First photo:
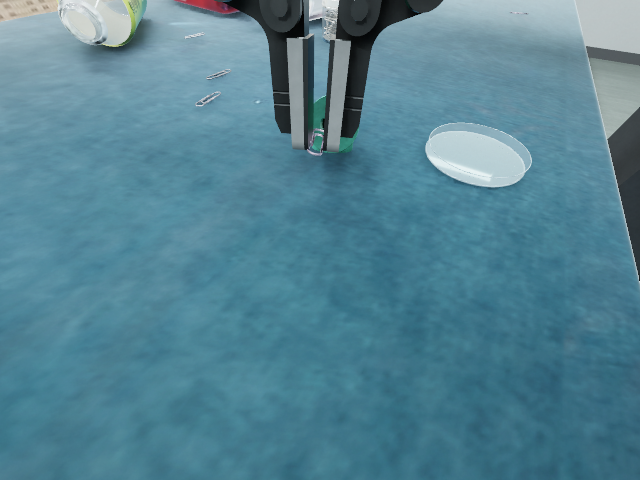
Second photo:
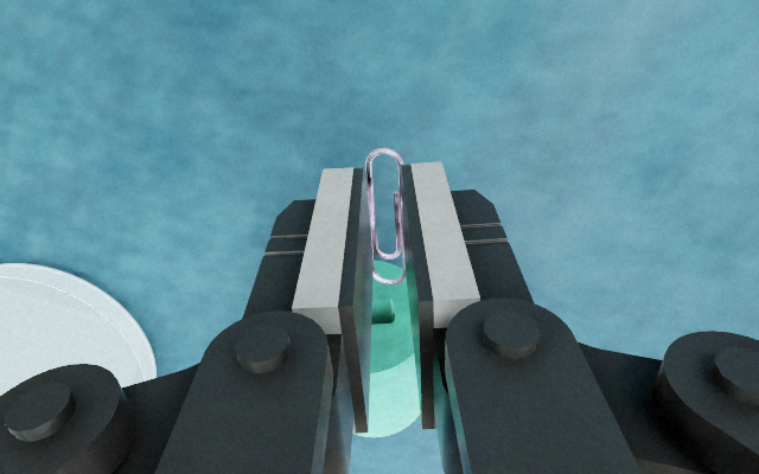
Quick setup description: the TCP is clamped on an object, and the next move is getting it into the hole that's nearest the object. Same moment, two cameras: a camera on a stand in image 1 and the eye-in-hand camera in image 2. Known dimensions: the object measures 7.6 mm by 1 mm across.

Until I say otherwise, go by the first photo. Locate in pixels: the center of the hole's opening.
[332, 125]
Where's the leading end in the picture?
[320, 129]
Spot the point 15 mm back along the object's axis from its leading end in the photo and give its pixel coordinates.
[318, 141]
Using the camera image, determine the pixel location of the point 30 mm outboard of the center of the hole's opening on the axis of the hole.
[330, 128]
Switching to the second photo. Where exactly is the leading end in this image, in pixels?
[389, 284]
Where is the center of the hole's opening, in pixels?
[364, 312]
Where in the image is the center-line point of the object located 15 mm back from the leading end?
[385, 219]
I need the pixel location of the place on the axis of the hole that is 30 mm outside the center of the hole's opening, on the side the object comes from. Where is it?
[349, 210]
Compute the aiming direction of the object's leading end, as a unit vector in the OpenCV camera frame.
[0.06, 0.83, 0.56]
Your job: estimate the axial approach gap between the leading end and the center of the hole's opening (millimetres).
6
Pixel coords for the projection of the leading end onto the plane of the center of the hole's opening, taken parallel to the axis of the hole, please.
[391, 302]
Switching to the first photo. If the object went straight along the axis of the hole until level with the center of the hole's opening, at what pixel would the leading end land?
[321, 128]
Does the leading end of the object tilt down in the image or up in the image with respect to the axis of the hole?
Up
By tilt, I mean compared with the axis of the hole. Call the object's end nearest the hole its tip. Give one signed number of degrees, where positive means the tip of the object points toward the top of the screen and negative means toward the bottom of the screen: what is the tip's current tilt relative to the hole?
16
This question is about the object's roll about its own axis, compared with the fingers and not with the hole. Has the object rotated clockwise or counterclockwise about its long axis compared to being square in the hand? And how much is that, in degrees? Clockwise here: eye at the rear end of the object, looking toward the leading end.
12° clockwise
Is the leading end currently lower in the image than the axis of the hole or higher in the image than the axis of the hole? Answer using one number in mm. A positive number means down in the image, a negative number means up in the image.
+2
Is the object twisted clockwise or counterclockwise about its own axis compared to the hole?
Clockwise
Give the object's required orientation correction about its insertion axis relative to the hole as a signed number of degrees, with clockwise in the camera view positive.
-13°
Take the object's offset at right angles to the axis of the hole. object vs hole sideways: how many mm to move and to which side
6 mm, right
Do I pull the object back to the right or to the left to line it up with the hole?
right
